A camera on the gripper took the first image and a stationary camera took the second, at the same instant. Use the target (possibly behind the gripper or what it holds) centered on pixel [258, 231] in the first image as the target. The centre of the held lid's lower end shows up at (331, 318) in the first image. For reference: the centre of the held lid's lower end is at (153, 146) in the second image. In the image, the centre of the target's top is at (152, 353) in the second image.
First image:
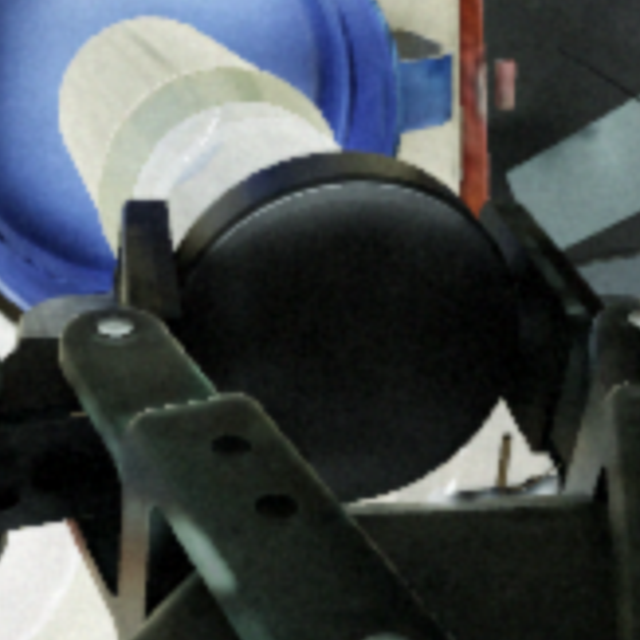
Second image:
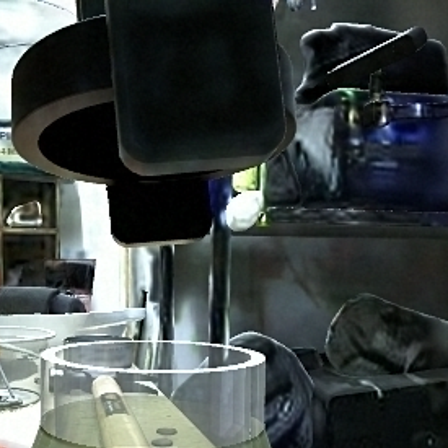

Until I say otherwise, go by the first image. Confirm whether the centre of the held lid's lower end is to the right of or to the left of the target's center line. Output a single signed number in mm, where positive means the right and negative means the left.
+0.1
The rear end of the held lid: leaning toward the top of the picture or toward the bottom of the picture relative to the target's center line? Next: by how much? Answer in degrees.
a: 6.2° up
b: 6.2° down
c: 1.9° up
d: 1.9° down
d
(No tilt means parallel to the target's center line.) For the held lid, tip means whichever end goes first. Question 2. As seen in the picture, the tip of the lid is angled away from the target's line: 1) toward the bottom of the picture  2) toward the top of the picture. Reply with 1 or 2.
2
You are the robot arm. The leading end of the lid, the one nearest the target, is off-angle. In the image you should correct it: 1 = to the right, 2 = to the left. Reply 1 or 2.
2
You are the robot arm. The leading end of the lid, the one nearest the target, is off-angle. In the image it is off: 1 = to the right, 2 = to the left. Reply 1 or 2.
1
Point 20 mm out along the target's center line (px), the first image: (294, 272)
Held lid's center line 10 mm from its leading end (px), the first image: (344, 349)
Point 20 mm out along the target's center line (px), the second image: (154, 243)
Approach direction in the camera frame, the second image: [-0.01, 1.00, 0.04]
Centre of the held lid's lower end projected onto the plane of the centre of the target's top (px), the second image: (150, 353)
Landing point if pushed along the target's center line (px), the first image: (258, 233)
